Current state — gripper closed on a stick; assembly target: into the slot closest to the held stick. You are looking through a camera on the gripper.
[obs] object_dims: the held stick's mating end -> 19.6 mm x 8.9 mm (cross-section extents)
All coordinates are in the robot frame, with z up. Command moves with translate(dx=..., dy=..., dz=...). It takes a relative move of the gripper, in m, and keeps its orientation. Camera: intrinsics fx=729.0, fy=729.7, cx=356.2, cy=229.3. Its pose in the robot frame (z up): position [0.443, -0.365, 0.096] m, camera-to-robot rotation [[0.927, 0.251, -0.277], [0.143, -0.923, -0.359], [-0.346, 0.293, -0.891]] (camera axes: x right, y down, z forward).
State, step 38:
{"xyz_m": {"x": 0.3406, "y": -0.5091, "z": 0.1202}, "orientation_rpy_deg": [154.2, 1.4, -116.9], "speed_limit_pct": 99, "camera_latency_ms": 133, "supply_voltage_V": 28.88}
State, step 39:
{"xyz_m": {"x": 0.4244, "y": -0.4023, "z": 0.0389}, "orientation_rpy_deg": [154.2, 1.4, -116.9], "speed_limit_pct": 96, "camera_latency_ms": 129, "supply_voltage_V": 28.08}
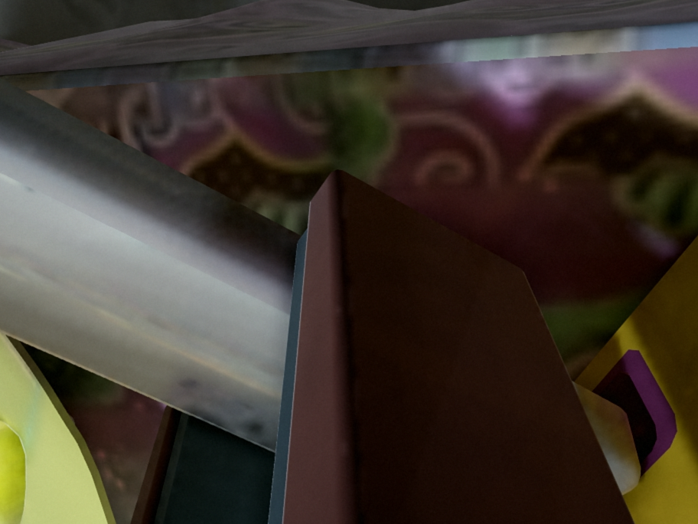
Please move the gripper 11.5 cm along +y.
translate(dx=0.0000, dy=0.1150, dz=0.0000)
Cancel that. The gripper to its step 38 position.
translate(dx=-0.0838, dy=-0.1068, dz=0.0813)
